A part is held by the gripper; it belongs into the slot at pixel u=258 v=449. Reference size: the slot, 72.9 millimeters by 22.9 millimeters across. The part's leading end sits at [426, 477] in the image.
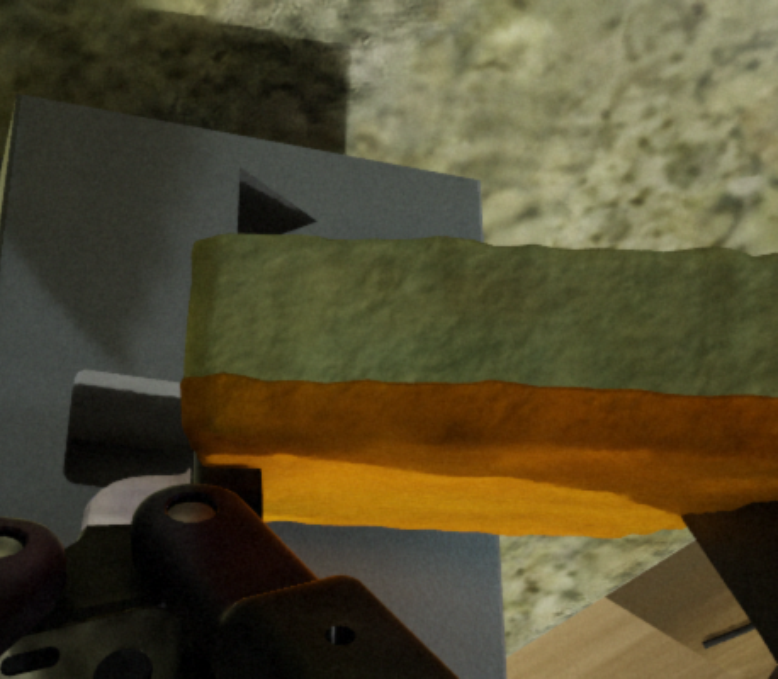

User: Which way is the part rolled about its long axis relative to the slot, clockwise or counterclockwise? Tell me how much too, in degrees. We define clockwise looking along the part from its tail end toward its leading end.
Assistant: Counterclockwise, 1°
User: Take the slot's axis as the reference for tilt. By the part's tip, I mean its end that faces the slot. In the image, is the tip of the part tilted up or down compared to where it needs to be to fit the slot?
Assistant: up
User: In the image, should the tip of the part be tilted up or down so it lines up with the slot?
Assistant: down
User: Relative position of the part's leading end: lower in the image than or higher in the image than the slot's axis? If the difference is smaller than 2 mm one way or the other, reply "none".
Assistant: Lower
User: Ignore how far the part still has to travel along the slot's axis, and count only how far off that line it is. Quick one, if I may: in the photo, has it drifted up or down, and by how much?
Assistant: Down, 10 mm
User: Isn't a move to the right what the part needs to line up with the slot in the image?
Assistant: No
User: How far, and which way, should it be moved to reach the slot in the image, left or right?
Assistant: 25 mm left
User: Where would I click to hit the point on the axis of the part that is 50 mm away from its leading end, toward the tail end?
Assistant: [467, 440]
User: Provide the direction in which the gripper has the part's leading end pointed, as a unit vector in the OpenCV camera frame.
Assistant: [0.04, 0.21, 0.98]
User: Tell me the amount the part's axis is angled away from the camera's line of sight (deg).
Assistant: 9°
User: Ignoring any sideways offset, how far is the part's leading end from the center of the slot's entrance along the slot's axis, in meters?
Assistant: 0.020 m
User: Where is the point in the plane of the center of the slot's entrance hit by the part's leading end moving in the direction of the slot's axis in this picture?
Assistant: [385, 508]
